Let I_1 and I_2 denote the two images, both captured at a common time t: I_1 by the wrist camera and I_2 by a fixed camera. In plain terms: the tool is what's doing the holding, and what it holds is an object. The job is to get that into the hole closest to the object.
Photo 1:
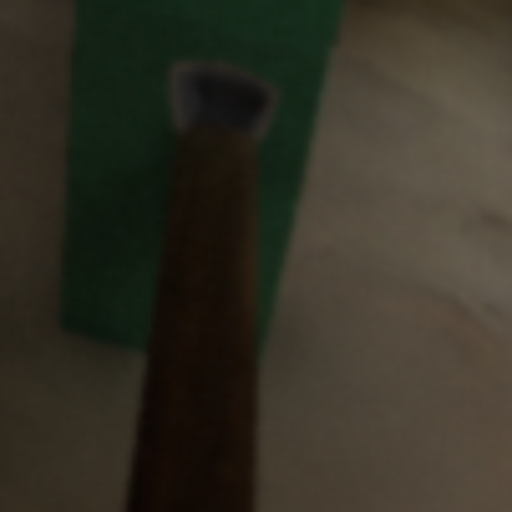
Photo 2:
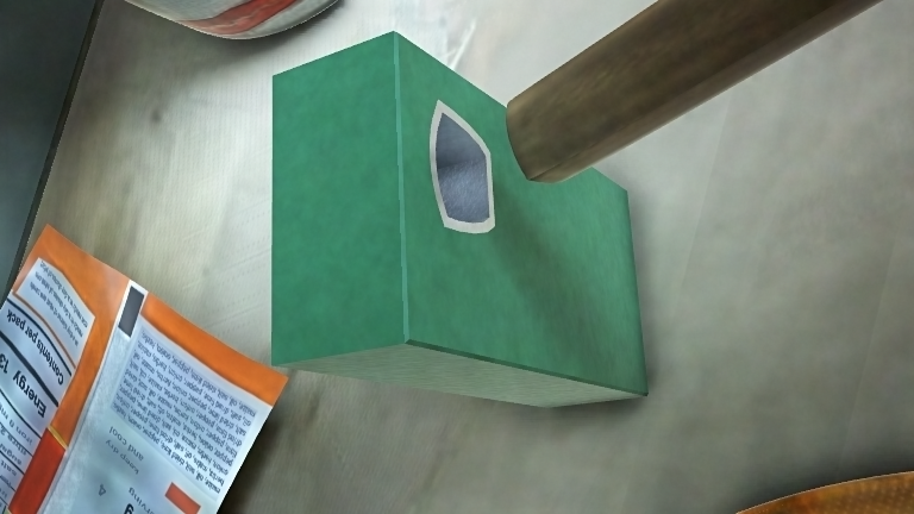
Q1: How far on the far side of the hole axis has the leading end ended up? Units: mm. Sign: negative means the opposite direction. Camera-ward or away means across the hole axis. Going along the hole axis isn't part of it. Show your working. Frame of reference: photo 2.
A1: Photo 2: leading end at (531, 148), hole at (462, 173)
Photo 1: leading end at (215, 153), hole at (221, 105)
Let g be the gap along the axis, d the offset away from photo 2's camera, and s the offset downward in photo 2
s ≈ -1.0 mm
In photo 2 it looks 11.8 mm out along the axis: 0.88 g + 0.47 d = 11.8
In photo 1 it looks 2.4 mm across the axis (right is positive): 0.57 d - 0.82 s = 2.4
Solving: g = 11.9 mm, d = 2.8 mm
Answer: 2.8
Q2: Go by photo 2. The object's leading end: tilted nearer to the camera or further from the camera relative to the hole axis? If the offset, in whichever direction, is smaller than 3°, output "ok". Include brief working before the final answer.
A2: If it were straight, the object would be seen about 66° from end-on
It's seen about 61° from end-on
Its tail end leans 66 - 61 = 5° nearer to the camera, so its leading end points further from the camera
Answer: further
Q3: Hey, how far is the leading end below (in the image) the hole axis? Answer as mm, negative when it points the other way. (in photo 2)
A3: -1.0
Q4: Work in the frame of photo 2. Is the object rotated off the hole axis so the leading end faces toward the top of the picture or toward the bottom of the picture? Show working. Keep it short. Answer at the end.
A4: Leading end at (531, 148)
30 mm back along its center line: (690, 53)
If it were straight, that would be at (714, 99)
The difference has a component of 50.1 px toward the top of the picture
At about 6.96 px/mm, that's 50.1 / 6.96 = 7.2 mm
Its tail end leans asin(7.2 / 30) = 14° that way, so its leading end points toward the bottom of the picture
Answer: down
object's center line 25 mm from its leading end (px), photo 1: (209, 224)
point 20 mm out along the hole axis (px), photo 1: (195, 168)
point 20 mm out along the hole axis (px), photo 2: (572, 143)
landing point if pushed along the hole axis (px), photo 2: (469, 165)
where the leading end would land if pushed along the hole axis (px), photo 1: (229, 117)
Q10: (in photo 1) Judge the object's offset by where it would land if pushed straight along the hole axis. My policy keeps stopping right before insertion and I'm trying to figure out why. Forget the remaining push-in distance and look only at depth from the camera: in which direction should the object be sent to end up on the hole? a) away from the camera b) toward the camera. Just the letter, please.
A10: b
